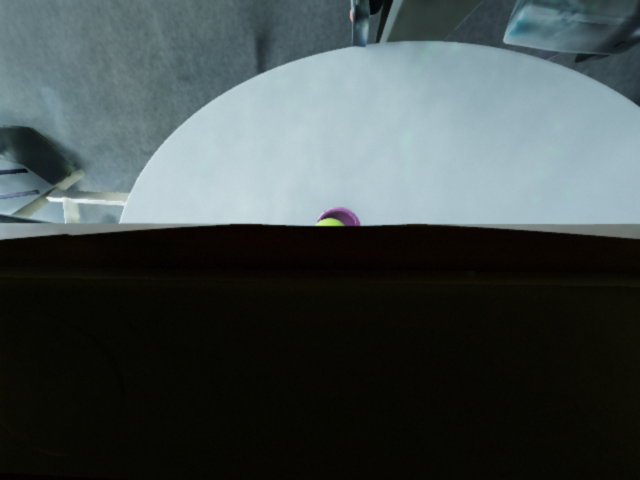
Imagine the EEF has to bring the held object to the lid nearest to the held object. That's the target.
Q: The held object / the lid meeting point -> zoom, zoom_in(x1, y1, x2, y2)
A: zoom_in(280, 170, 380, 270)
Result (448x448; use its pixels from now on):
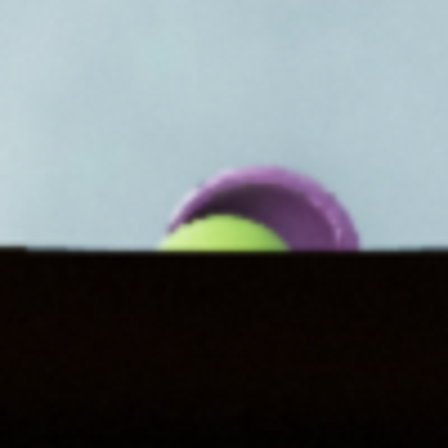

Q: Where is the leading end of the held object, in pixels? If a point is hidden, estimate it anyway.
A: [221, 279]

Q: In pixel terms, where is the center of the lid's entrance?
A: [259, 263]

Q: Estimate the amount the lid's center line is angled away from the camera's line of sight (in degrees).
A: 20 deg

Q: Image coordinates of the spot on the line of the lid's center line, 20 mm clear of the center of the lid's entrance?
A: [255, 291]

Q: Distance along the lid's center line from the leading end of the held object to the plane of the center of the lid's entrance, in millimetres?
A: Hard to tell at this size: about 0 to 6 mm. A closer look would settle it.

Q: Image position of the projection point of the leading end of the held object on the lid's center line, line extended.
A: [258, 267]

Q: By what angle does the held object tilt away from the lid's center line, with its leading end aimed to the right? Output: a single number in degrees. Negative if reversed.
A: -6

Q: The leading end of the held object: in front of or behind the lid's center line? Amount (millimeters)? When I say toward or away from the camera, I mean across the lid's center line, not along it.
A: behind, 4.9 mm
